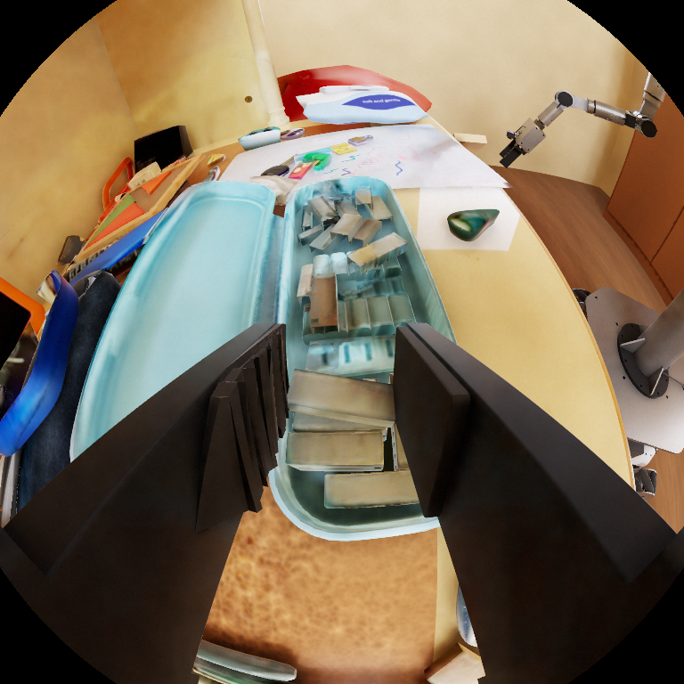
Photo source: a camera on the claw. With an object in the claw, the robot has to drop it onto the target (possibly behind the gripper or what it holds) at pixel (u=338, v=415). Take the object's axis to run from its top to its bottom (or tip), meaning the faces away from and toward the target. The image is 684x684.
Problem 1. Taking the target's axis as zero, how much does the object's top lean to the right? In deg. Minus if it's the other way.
7

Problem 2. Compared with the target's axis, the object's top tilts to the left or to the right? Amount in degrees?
Right, 7 degrees

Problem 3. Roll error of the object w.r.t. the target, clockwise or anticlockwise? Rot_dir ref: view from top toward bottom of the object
Clockwise

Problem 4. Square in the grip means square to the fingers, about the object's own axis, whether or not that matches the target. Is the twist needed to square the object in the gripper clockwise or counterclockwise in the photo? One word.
counterclockwise

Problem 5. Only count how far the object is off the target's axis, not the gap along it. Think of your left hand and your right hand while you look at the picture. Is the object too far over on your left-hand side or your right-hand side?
It's too far over on the right-hand side.

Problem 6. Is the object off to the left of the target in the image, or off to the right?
It's off to the right.

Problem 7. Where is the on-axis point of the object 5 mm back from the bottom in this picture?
(342, 396)

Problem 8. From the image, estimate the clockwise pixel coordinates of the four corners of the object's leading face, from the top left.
(297, 377), (395, 393), (391, 427), (288, 410)

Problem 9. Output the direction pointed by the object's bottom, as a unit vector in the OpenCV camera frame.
[0.00, 0.56, 0.83]

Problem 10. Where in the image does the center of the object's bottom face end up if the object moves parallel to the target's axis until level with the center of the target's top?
(345, 410)
